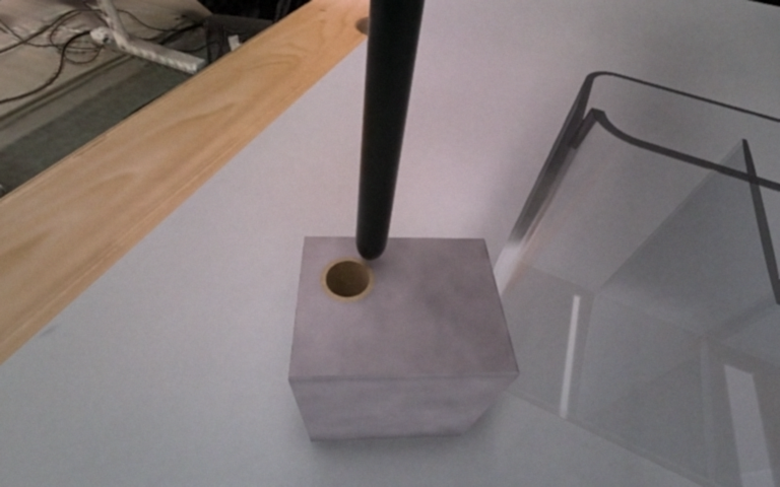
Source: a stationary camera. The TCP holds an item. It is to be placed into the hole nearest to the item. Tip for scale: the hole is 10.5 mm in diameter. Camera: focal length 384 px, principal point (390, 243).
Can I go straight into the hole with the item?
No. Move the item 5.2 mm left and 5.5 mm toward the camera. Then guide it straight in.
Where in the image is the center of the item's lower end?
(369, 256)
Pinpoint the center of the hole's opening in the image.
(347, 278)
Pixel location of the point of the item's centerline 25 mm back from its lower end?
(378, 178)
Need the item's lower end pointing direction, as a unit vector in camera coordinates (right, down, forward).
[-0.11, 0.65, 0.76]
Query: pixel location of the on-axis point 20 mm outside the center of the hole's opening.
(347, 223)
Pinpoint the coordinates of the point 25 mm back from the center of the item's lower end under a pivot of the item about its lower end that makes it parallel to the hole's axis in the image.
(374, 180)
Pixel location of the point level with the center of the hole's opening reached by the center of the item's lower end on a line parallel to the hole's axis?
(369, 260)
